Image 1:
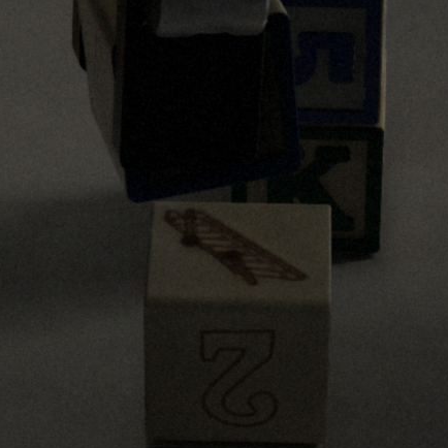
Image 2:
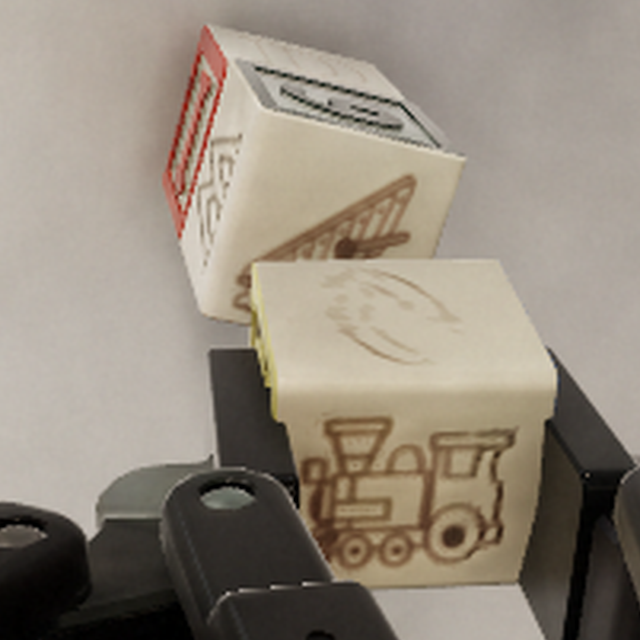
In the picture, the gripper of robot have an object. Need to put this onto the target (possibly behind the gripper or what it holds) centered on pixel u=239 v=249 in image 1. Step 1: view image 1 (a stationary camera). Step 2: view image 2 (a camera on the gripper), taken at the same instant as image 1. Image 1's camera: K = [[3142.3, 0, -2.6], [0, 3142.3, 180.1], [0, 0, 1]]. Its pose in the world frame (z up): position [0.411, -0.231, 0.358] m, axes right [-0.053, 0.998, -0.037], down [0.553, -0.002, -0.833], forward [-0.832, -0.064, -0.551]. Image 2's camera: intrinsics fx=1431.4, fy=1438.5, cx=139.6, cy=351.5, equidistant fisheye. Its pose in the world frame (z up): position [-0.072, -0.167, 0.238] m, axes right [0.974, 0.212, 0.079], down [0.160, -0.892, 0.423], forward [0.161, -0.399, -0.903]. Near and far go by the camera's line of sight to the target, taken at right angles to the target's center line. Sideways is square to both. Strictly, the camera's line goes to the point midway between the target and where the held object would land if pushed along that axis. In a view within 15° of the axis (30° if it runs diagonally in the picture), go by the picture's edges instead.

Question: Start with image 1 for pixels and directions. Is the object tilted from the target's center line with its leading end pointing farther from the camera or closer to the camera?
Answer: Closer
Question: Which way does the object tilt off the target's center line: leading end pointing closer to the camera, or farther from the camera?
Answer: Closer
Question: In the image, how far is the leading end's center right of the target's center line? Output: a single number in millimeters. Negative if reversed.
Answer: -7
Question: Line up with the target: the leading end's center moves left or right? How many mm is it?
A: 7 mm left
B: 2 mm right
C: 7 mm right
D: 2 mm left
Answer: C
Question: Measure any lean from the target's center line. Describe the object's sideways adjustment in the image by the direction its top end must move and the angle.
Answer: Right, 5°
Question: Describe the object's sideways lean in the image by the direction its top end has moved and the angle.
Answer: Left, 5°
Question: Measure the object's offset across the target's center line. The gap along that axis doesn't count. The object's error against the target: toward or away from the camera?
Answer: Toward
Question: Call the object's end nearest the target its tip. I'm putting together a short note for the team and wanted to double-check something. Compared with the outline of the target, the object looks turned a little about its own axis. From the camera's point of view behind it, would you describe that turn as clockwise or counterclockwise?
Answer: Counterclockwise
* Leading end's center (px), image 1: (194, 144)
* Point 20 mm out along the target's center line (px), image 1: (240, 148)
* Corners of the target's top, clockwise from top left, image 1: (151, 197), (332, 200), (332, 304), (142, 300)
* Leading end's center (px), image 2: (368, 358)
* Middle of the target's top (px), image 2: (335, 239)
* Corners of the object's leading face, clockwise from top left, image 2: (251, 256), (497, 254), (473, 451), (245, 457)
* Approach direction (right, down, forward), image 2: [-0.08, -0.42, 0.90]
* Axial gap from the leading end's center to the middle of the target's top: 22 mm
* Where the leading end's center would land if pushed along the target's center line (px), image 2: (333, 290)
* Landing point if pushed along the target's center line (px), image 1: (195, 255)
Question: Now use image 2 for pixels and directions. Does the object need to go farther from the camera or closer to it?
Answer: Closer to the camera, by 7 mm.
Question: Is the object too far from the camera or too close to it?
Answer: Too far from the camera, by 7 mm.
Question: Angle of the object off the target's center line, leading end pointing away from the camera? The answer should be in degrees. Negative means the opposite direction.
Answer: -2
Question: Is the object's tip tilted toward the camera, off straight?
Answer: Yes.
